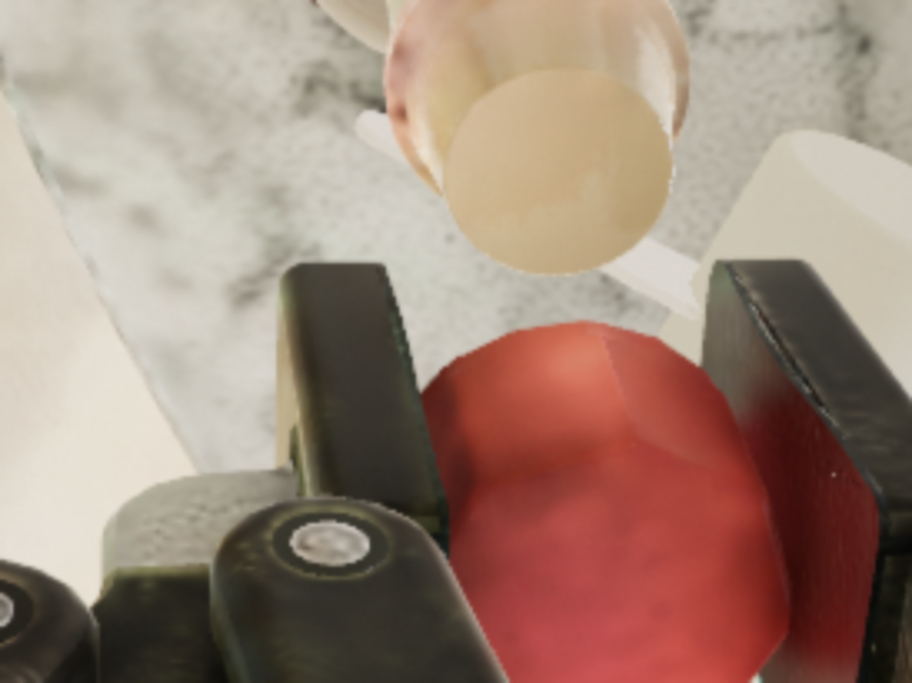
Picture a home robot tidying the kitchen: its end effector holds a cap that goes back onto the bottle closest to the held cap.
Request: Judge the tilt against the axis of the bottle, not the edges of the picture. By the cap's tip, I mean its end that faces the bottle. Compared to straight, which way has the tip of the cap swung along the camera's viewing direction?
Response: Toward the camera
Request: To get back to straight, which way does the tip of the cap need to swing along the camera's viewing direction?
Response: Away from the camera
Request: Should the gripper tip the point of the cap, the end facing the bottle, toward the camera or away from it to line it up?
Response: Away from it
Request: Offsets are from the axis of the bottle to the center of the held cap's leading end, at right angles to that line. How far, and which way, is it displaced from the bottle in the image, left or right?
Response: 4.3 mm left
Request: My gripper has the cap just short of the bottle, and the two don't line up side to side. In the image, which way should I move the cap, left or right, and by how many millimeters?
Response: Right, 4.3 mm
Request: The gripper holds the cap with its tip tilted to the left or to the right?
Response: The tip is tilted to the left.
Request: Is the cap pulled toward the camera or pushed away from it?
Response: pushed
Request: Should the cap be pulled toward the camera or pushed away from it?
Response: pulled
